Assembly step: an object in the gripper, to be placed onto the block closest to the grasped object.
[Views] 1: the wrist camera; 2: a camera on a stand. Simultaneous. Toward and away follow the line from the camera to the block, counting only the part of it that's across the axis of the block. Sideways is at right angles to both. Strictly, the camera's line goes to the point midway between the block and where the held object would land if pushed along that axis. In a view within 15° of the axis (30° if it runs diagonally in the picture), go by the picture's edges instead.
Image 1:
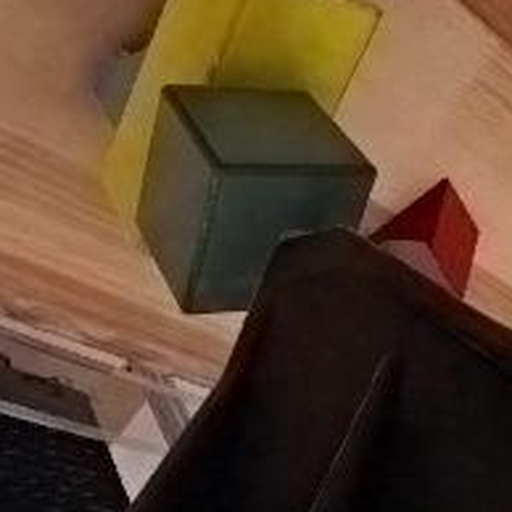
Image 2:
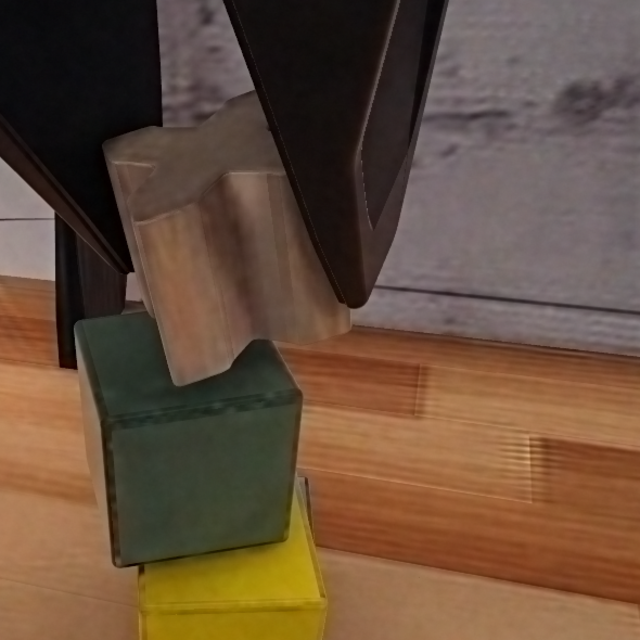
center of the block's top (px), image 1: [281, 244]
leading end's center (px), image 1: [335, 292]
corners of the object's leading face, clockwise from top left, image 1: [280, 226], [427, 241], [383, 350], [246, 343]
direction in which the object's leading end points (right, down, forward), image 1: [-0.23, -0.65, 0.72]
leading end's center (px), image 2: [240, 312]
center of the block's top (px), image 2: [181, 352]
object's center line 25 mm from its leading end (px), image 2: [211, 146]
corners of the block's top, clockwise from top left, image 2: [72, 317], [249, 293], [308, 393], [100, 423]
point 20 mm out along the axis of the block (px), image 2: [182, 227]
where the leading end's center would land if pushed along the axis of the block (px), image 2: [237, 361]
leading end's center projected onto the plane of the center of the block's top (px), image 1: [314, 264]
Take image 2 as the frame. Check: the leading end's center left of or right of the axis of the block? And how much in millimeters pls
right, 8 mm
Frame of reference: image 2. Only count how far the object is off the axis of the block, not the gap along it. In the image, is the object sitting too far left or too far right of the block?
Right
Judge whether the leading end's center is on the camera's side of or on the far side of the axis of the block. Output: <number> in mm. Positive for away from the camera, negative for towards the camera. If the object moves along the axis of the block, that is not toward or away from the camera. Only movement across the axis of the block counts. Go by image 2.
-2
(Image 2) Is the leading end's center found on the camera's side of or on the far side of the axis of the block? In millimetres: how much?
camera's side, 2 mm
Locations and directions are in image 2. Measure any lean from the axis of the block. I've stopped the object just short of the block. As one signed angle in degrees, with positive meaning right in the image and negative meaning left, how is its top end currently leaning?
-11°
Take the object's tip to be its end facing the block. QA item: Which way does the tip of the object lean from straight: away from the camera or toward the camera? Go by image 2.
The tip leans 5° away from the camera.
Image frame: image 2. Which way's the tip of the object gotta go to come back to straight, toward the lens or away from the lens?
Toward
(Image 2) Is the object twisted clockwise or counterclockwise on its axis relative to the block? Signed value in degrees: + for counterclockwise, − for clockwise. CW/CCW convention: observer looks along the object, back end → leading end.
1
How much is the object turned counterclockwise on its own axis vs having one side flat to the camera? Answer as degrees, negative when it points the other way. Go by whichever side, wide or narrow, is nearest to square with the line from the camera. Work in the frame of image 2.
11
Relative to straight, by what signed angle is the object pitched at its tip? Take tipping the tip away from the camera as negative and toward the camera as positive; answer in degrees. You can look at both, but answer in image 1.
-7°
